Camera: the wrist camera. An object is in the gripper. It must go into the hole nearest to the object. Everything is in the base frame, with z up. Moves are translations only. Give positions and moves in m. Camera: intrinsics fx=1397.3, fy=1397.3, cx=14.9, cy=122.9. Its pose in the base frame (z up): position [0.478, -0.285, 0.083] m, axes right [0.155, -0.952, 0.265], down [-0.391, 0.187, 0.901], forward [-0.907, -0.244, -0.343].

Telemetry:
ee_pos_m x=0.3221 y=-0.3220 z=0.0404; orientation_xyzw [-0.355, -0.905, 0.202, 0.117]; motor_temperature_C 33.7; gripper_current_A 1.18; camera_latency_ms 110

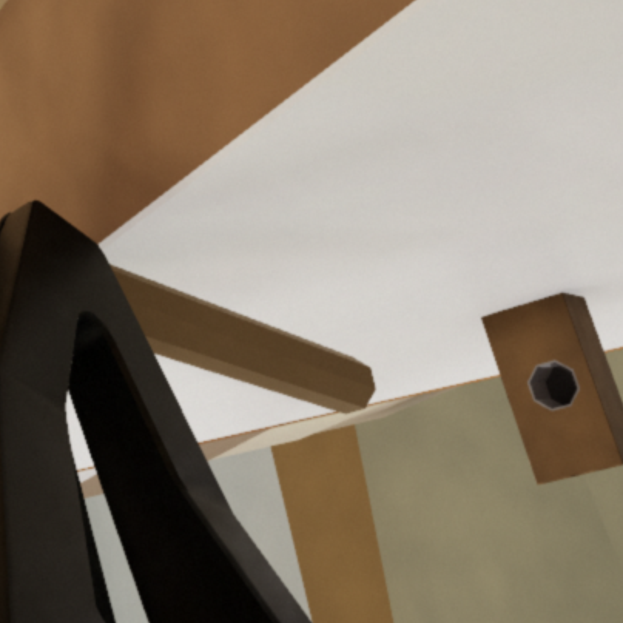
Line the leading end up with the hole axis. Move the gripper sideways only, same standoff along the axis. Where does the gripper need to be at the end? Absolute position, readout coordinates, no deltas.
x=0.3241 y=-0.3241 z=0.0418

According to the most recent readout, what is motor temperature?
33.7 C
